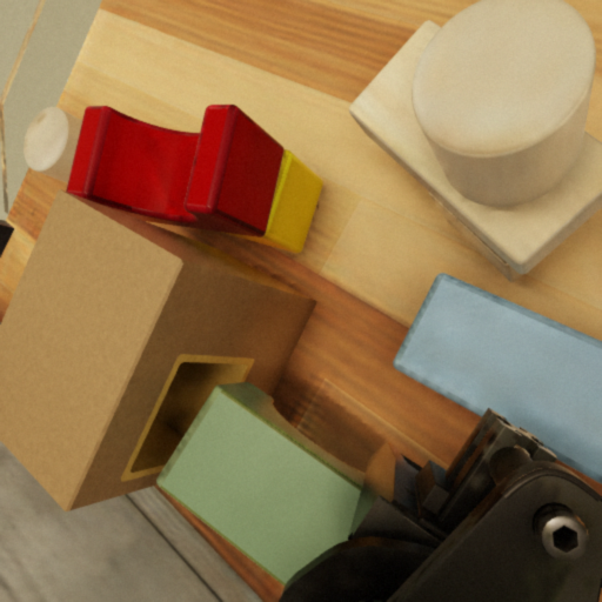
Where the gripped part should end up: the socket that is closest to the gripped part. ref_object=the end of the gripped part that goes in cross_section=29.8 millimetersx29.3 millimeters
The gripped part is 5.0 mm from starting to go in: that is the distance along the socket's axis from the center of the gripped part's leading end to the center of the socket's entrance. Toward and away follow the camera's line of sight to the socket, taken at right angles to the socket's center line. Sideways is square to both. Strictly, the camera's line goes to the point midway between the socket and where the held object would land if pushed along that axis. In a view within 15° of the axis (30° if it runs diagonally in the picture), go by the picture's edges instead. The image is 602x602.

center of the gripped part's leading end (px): [204, 425]
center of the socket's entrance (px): [194, 413]
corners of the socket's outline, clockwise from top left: [181, 362], [249, 363], [205, 454], [128, 473]
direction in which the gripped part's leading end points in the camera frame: [-0.82, -0.52, 0.23]
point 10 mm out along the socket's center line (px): [219, 432]
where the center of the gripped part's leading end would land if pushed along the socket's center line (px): [192, 416]
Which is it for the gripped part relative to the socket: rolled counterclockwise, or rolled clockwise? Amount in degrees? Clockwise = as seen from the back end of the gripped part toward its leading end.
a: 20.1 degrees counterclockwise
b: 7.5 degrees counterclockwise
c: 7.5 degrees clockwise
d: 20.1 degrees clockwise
c
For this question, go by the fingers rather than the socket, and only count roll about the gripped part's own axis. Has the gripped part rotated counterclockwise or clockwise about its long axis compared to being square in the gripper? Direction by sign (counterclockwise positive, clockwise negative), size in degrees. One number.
-7.7
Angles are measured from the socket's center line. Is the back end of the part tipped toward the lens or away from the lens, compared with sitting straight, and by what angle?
Away from the lens, 14.0°
